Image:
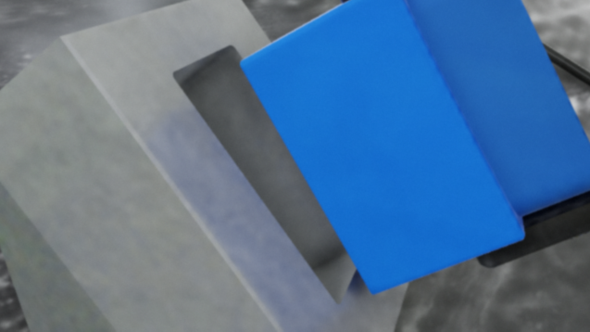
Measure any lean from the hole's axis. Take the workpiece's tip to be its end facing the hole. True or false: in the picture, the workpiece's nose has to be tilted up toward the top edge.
False
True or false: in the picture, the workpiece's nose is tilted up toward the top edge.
True
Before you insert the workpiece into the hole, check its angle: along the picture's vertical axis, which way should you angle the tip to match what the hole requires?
Down
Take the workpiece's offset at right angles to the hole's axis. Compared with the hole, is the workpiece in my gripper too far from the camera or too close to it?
It's too far from the camera.
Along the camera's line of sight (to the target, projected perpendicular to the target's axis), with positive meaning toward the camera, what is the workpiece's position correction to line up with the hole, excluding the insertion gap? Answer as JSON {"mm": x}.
{"mm": 8}
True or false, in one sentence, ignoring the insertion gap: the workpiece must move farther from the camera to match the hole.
False, it must not move farther from the camera.
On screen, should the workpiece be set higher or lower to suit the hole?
higher
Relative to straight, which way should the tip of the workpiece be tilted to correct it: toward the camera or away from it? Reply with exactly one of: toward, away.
away
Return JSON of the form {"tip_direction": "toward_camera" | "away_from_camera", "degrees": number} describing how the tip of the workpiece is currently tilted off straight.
{"tip_direction": "toward_camera", "degrees": 4}
